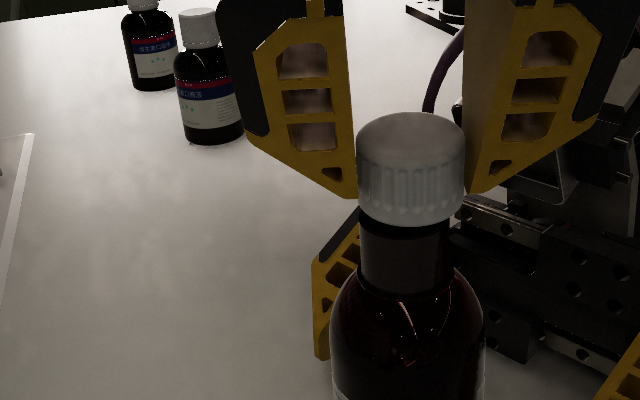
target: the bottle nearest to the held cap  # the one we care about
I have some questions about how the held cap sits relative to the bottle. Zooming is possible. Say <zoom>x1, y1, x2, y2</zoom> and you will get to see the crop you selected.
<zoom>310, 100, 480, 270</zoom>
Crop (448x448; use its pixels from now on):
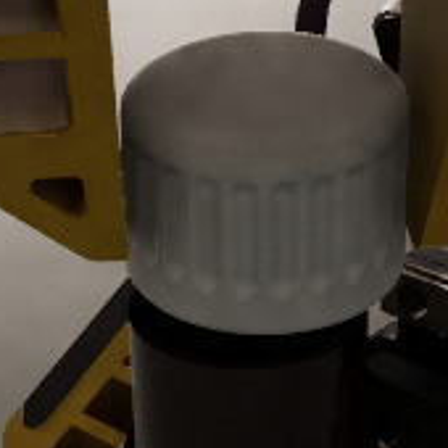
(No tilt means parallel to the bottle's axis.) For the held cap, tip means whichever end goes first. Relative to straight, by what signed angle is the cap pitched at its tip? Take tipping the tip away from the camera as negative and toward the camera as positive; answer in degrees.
-5°
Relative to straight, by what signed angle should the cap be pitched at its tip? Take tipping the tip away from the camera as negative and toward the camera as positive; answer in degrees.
+5°
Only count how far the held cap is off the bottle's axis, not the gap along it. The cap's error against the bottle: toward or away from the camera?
Away
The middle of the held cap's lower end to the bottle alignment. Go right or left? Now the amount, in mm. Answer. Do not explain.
left, 2 mm
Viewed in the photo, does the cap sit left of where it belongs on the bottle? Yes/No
No
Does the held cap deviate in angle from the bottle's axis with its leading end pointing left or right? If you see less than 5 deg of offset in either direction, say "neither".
neither
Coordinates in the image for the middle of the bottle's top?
(247, 306)
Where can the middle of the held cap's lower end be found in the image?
(263, 253)
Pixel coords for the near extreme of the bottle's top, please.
(247, 370)
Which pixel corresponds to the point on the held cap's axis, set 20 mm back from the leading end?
(263, 89)
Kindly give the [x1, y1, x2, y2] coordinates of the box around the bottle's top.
[127, 249, 368, 370]
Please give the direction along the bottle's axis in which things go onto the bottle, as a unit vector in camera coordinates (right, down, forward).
[0.08, 0.88, 0.48]
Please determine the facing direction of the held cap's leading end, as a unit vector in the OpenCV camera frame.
[0.07, 0.83, 0.56]
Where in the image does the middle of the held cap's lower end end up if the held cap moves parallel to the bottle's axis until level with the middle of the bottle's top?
(264, 292)
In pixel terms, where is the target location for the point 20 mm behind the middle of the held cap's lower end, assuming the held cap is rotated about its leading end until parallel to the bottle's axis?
(260, 81)
